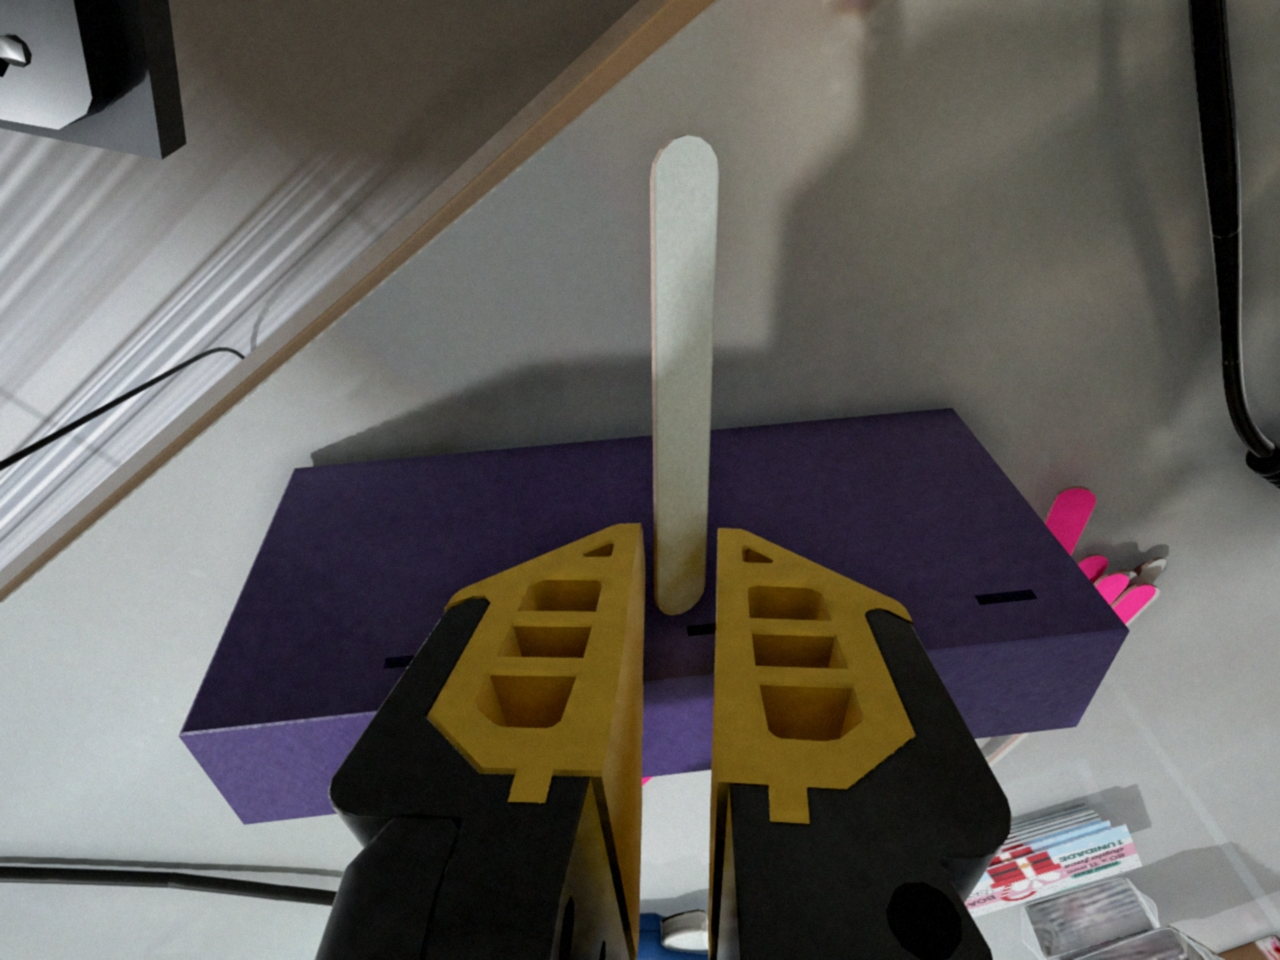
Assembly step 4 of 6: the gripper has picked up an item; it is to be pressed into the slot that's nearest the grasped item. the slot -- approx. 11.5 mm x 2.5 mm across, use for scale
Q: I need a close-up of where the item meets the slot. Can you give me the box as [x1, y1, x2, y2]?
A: [580, 440, 800, 660]
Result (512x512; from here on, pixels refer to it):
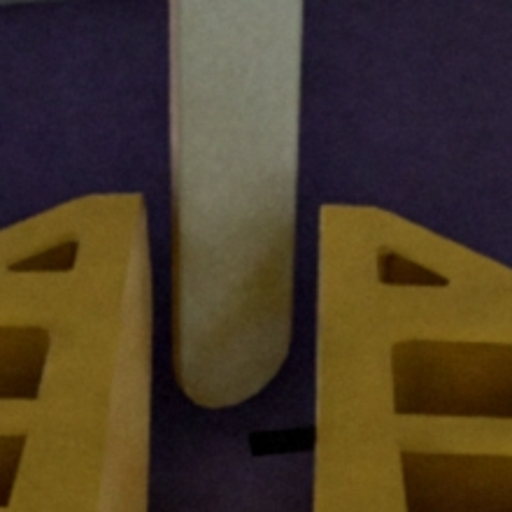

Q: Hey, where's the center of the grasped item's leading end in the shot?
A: (232, 400)

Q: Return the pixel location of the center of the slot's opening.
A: (320, 437)

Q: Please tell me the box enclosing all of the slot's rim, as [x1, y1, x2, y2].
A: [247, 418, 393, 456]

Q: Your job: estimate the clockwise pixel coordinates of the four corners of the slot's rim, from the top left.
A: (247, 433), (386, 418), (393, 441), (252, 456)

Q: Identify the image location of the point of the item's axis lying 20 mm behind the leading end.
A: (234, 192)

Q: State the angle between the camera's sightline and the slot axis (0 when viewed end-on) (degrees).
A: 41

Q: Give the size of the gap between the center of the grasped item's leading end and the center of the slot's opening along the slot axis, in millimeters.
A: 4

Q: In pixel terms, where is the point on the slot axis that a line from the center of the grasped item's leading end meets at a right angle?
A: (321, 404)

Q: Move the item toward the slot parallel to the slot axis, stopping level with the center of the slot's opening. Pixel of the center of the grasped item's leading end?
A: (232, 432)

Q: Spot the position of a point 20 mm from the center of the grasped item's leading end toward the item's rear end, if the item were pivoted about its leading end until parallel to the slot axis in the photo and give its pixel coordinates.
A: (230, 215)

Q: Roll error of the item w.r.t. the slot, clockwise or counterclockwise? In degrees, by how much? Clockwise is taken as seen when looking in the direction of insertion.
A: 22° counterclockwise

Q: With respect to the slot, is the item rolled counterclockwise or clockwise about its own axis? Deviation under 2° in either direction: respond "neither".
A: Counterclockwise

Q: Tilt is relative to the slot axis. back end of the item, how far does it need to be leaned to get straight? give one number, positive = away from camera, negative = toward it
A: -8°

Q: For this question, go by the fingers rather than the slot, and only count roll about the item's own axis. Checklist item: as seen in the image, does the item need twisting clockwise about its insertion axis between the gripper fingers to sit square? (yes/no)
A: Yes

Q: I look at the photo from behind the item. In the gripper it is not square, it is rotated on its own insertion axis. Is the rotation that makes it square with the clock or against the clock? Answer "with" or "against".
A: with
